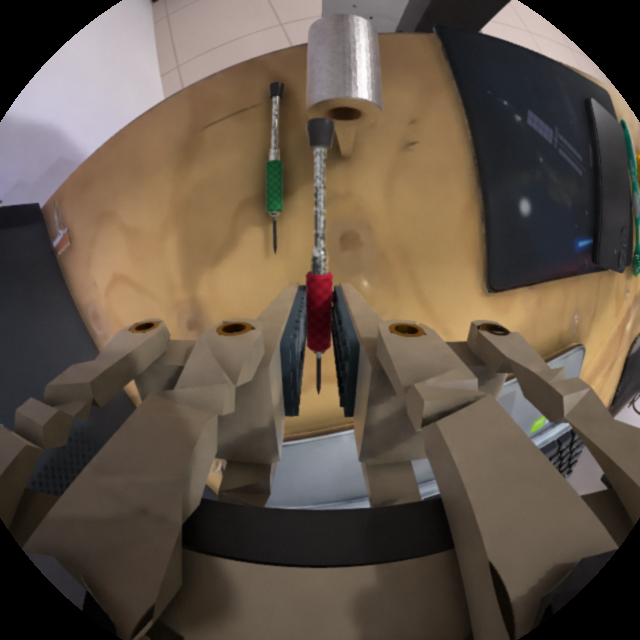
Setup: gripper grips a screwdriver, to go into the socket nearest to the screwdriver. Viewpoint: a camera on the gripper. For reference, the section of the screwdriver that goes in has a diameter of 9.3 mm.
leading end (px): (320, 121)
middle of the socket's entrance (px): (344, 114)
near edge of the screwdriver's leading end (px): (320, 116)
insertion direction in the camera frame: [0.01, -0.94, -0.35]
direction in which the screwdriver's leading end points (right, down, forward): [0.01, -0.91, -0.41]
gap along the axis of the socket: 5.6 mm
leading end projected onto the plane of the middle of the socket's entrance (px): (320, 107)
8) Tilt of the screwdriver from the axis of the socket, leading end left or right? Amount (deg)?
0°
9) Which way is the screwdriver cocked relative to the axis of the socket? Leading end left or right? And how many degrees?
0°
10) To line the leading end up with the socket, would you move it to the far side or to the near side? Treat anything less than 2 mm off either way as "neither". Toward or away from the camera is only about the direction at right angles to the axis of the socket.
far side
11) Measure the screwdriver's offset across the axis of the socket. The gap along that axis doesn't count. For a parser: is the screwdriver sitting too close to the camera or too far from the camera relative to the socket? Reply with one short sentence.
It is too close to the camera.
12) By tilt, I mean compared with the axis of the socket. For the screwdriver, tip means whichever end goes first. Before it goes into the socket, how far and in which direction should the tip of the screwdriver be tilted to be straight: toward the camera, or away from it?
4° away from the camera
